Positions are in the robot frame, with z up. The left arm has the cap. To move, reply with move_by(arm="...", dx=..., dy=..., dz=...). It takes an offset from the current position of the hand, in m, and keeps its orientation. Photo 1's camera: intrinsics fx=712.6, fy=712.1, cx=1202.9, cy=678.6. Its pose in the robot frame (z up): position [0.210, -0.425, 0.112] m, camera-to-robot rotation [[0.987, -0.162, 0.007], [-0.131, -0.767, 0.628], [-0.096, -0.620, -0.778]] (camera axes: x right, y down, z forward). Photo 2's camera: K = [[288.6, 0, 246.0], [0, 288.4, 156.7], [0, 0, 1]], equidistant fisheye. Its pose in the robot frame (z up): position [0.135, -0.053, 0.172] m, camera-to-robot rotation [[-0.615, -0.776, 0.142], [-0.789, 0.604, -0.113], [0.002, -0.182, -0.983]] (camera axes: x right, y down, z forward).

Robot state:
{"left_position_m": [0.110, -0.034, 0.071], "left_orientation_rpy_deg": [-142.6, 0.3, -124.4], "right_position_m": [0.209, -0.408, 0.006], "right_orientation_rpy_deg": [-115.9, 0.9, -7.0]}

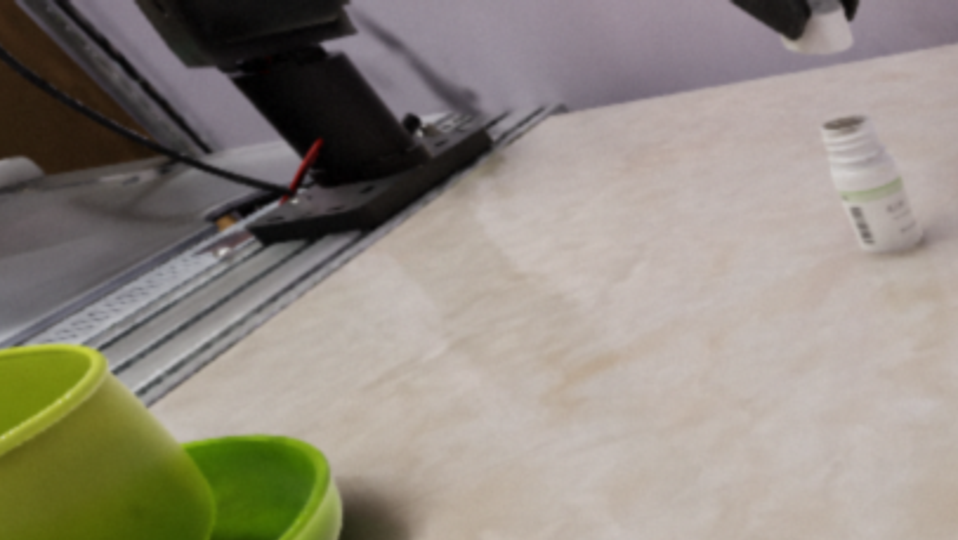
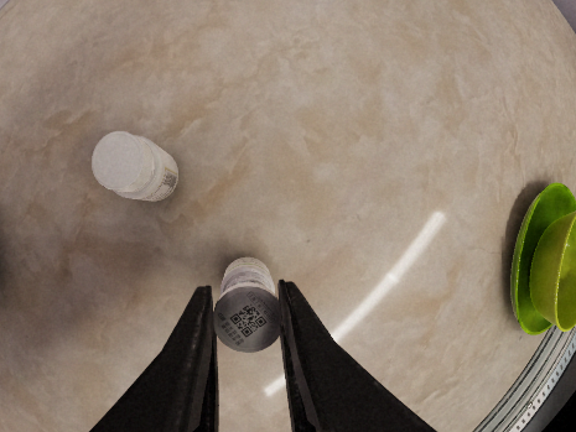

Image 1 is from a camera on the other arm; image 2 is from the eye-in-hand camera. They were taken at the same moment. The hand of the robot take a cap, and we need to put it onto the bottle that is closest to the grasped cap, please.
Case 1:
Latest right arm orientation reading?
[-115.9, 0.9, -7.0]
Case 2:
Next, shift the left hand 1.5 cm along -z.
move_by(arm="left", dx=0.000, dy=0.000, dz=-0.015)
